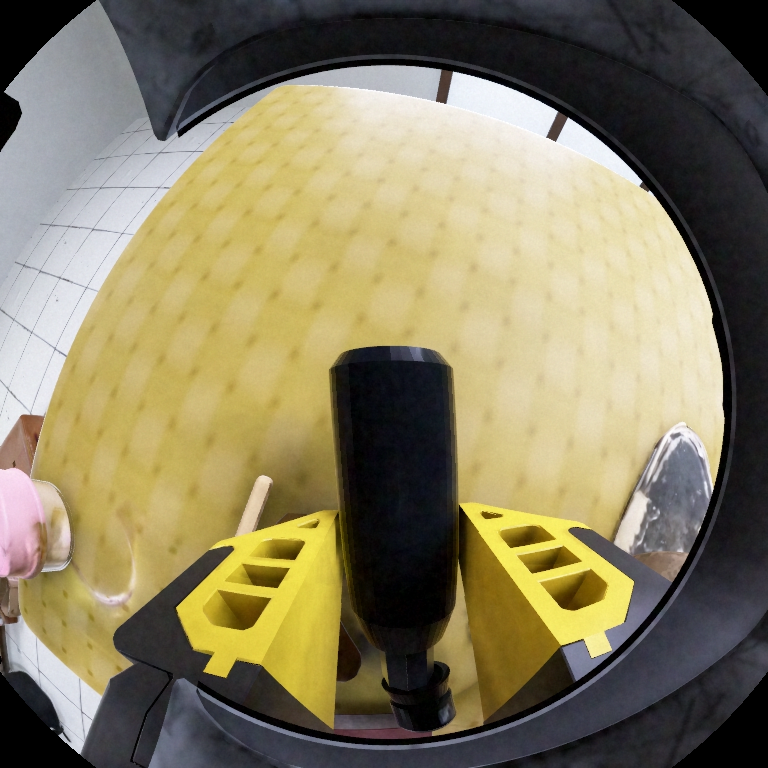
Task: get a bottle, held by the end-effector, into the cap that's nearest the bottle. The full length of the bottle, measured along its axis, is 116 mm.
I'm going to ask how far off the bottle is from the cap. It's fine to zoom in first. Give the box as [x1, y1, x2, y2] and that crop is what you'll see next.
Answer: [310, 530, 540, 760]
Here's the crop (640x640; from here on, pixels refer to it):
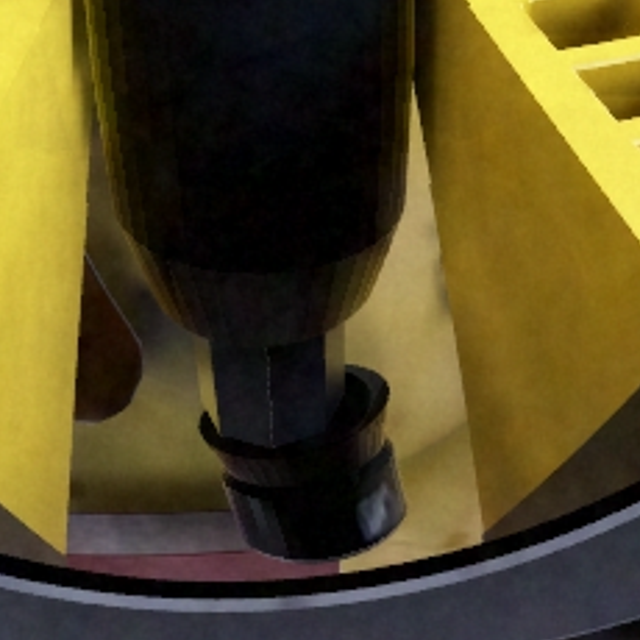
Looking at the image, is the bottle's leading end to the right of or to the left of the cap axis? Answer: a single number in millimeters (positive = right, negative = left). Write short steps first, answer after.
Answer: Leading end at x=272, y=399, cap at x=294, y=409
Gap along the axis ≈ 3.8 mm
Pushed straight in, it lands at x=277, y=419
Its miss has a component of 18.6 px left
Scale that way ≈ 7.43 px/mm
Offset = 18.6 / 7.43 = 2.5 mm
Answer: -2.5
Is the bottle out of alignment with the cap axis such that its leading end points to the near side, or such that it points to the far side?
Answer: Far side
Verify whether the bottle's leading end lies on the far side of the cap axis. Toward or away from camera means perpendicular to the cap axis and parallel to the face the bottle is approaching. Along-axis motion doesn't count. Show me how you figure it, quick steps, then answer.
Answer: Leading end at x=272, y=399, cap at x=294, y=409
Gap along the axis ≈ 3.8 mm
Pushed straight in, it lands at x=277, y=419
Its miss has a component of 5.5 px to the near side
Scale that way ≈ 3.8 px/mm
Offset = 5.5 / 3.8 = 1.4 mm
Answer: No
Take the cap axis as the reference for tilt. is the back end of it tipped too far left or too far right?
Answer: right
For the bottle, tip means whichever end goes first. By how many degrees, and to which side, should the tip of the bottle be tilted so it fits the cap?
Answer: 7° to the right
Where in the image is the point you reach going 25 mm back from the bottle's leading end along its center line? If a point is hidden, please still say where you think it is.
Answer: x=267, y=273
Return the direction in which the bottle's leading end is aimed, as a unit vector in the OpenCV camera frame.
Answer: [0.06, 1.00, -0.03]
